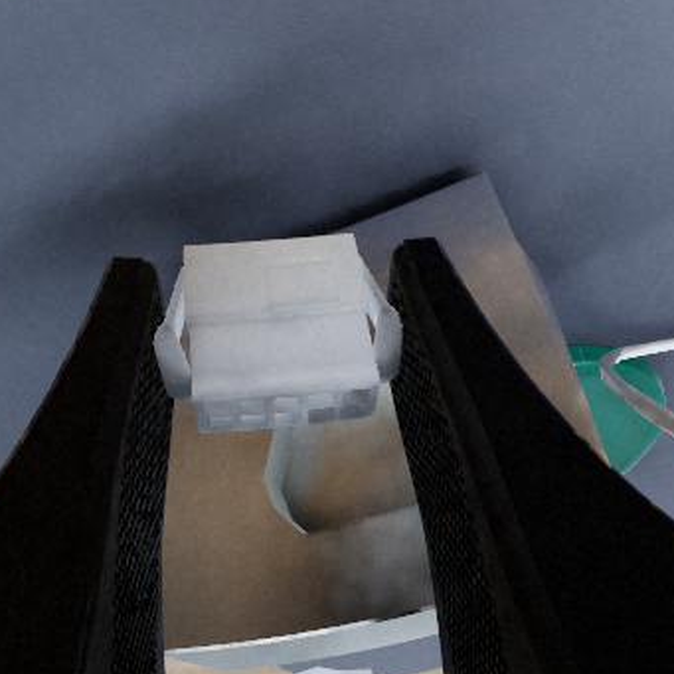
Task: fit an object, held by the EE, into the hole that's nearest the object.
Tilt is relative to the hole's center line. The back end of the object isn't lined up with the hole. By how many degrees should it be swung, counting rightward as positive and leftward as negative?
-24°
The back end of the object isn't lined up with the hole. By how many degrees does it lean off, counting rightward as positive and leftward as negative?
+24°
